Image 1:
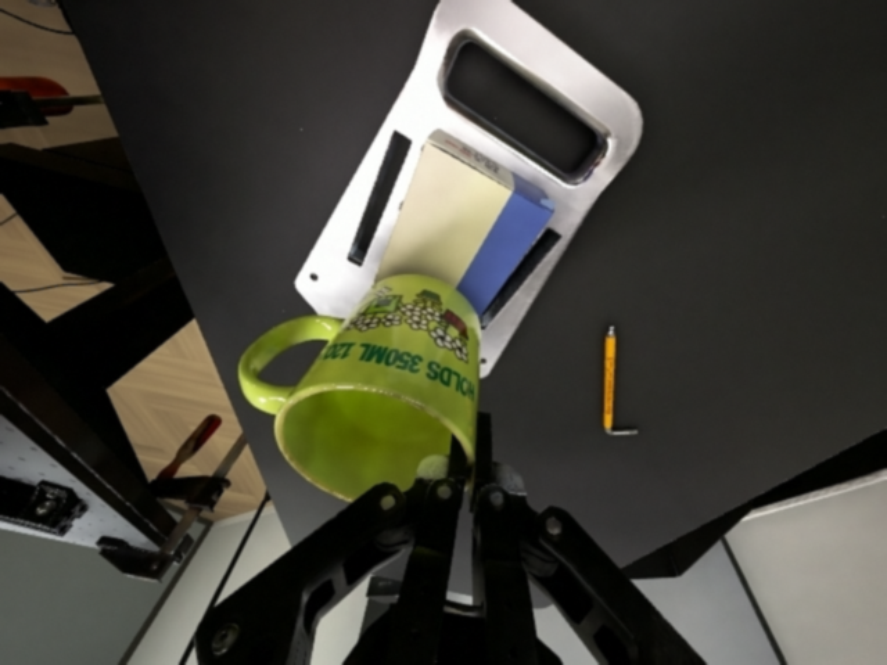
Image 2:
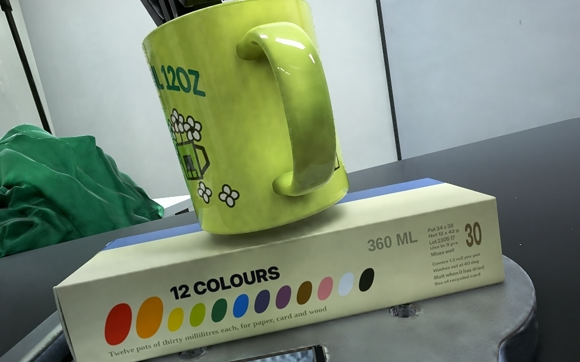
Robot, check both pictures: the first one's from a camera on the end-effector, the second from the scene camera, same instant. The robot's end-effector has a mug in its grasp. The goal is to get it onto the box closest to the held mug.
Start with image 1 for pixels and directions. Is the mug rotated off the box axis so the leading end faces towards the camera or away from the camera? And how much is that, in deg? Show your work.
If it were straight, the mug would be seen about 41° from end-on
It's seen about 36° from end-on
Its back end leans 41 - 36 = 5° towards the camera, so its leading end points away from the camera
=> Away, 5°
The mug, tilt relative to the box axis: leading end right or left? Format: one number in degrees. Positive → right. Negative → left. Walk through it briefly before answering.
Leading end at (417, 331)
50 mm back along its center line: (399, 383)
If it were straight, that would be at (399, 388)
The difference has a component of 1.8 px left
At about 1.85 px/mm, that's 1.8 / 1.85 = 1.0 mm
Its back end leans asin(1.0 / 50) = 1° that way, so its leading end points right
=> 1
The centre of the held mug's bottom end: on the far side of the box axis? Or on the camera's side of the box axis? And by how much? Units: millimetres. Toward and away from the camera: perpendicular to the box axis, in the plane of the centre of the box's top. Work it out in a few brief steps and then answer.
Image 1: leading end at (417, 331), box at (416, 321)
Image 2: leading end at (275, 205), box at (277, 221)
Let g be the gap along the axis, d the offset away from image 1's camera, and s the offset to the right in image 1
s ≈ 3.2 mm
In image 1 it looks 6.1 mm out along the axis: 0.63 g + 0.78 d - 0.01 s = 6.1
In image 2 it looks 8.9 mm out along the axis: 0.97 g + 0.04 d + 0.25 s = 8.9
Solving: g = 8.3 mm, d = 1.2 mm
=> Far side, 1.2 mm
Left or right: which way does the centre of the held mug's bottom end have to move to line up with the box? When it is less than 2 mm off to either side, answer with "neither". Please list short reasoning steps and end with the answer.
Leading end at (417, 331), box at (416, 321)
Gap along the axis ≈ 8.3 mm
Pushed straight on, it lands at (420, 324)
Its miss has a component of 4.7 px right
Scale that way ≈ 1.47 px/mm
Offset = 4.7 / 1.47 = 3.2 mm
=> Left
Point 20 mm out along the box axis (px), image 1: (409, 340)
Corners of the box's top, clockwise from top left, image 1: (426, 134), (558, 208), (410, 417), (333, 387)
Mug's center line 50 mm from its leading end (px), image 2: (251, 116)
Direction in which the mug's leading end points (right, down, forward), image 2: [0.24, 0.95, 0.19]
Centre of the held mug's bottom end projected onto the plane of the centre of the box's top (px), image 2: (278, 219)
